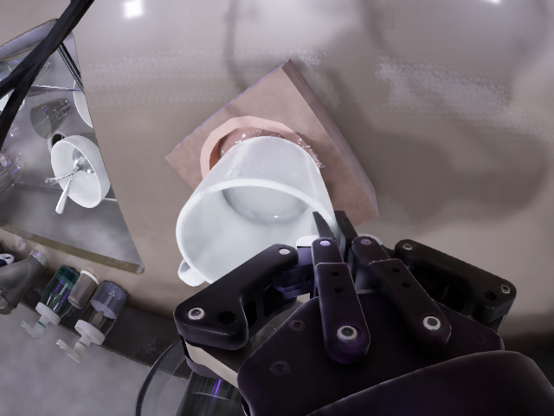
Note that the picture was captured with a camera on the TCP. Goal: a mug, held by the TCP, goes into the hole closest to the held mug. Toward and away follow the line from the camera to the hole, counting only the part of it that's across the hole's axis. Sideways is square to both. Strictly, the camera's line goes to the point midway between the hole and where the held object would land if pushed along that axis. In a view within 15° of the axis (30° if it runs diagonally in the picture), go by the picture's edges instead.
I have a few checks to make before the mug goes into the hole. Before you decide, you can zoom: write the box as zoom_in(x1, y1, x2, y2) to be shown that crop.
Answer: zoom_in(140, 40, 410, 310)
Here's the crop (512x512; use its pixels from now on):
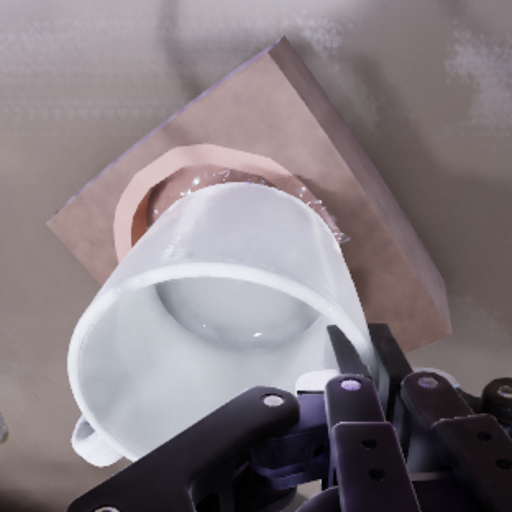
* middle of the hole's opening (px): (222, 257)
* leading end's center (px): (244, 267)
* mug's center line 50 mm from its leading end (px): (230, 354)
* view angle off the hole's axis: 34.6°
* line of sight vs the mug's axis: 32.7°
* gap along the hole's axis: 0.014 m

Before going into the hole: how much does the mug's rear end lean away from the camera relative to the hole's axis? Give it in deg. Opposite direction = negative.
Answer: -2.6

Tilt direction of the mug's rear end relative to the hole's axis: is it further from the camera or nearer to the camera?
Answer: nearer

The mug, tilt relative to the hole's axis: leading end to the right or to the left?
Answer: left

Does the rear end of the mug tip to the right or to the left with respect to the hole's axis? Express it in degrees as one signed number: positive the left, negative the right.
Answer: -6.0

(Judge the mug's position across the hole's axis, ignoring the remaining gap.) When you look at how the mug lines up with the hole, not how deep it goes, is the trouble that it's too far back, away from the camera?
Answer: No

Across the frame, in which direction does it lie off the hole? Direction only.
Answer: right

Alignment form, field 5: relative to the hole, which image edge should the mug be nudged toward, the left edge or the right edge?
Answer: Left edge
